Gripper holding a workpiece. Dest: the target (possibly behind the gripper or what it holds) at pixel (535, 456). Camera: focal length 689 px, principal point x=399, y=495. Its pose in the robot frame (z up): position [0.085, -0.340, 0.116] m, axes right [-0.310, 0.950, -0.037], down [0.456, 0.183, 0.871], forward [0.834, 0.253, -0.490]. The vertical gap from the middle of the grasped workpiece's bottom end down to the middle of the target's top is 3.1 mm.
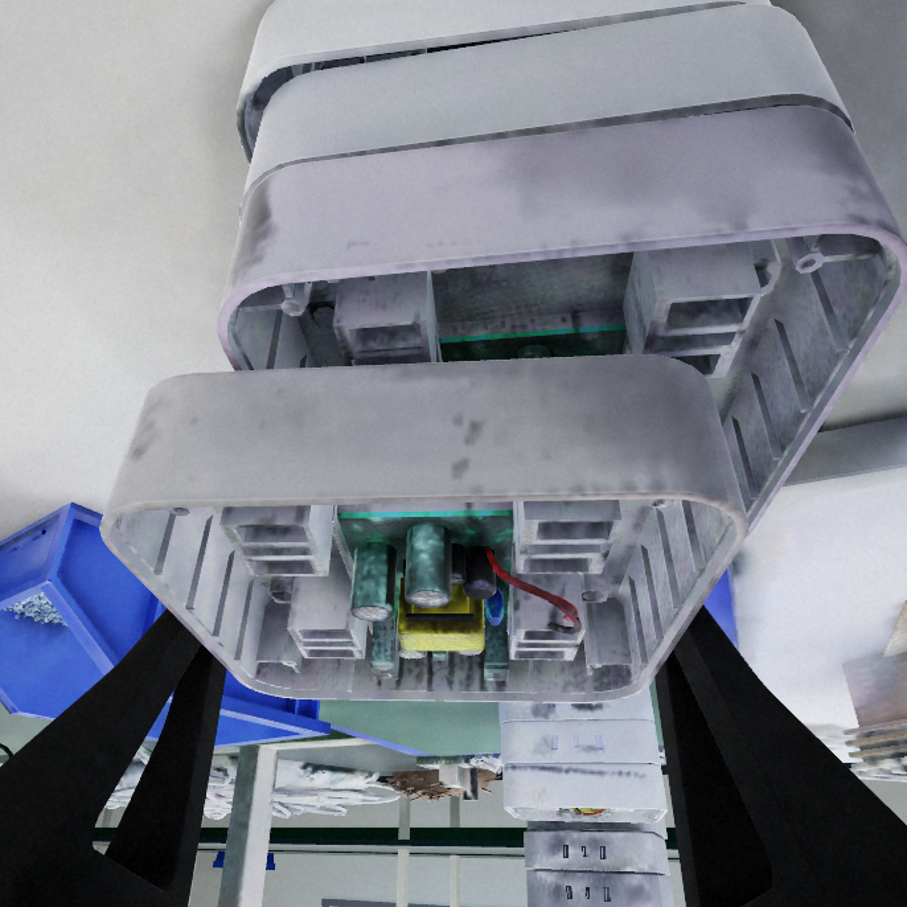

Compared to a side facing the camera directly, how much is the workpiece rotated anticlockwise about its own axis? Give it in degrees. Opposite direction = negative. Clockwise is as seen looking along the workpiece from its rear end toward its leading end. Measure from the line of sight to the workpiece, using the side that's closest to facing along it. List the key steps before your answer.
Across its leading end, its midline runs from x=212, y=522 to x=663, y=515
Square to the camera, that would run from x=206, y=513 to x=658, y=524
So it's rolled about 5° anticlockwise
So: +5

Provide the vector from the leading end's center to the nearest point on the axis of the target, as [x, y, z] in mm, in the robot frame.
[-25.1, 11.2, 0.0]

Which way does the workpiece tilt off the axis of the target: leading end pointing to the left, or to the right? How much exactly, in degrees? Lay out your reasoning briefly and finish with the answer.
Leading end at x=429, y=519
20 mm back along its center line: x=427, y=609
If it were straight, that would be at x=427, y=611
The difference has a component of 0.1 px to the left
At about 5.22 px/mm, that's 0.1 / 5.22 = 0.0 mm
Its rear end leans asin(0.0 / 20) = 0° that way
So: 0 degrees

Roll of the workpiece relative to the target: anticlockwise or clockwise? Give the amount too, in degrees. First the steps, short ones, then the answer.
Across its leading end, its midline runs from x=212, y=522 to x=663, y=515
Matched to the target, that would run from x=215, y=527 to x=665, y=509
So it's rolled about 3° clockwise
So: clockwise, 3 degrees

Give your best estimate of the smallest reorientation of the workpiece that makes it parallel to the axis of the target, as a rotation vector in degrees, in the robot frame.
[-1, 3, 0]

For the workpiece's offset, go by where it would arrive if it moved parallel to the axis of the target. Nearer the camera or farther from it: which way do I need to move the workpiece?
Nearer the camera.

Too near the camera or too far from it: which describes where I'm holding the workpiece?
Too far from it.

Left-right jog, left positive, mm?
-20.6 mm

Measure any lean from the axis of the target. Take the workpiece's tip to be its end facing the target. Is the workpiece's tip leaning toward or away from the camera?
It's leaning away from the camera.

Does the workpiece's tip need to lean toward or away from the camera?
It needs to lean toward the camera.

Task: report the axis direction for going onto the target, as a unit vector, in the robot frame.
[0.00, 0.00, -1.00]

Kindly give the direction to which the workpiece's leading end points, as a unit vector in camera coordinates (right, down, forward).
[0.04, -0.85, 0.53]

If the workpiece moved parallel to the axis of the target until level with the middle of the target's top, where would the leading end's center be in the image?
x=429, y=506

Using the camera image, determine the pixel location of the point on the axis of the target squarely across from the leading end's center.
x=536, y=470
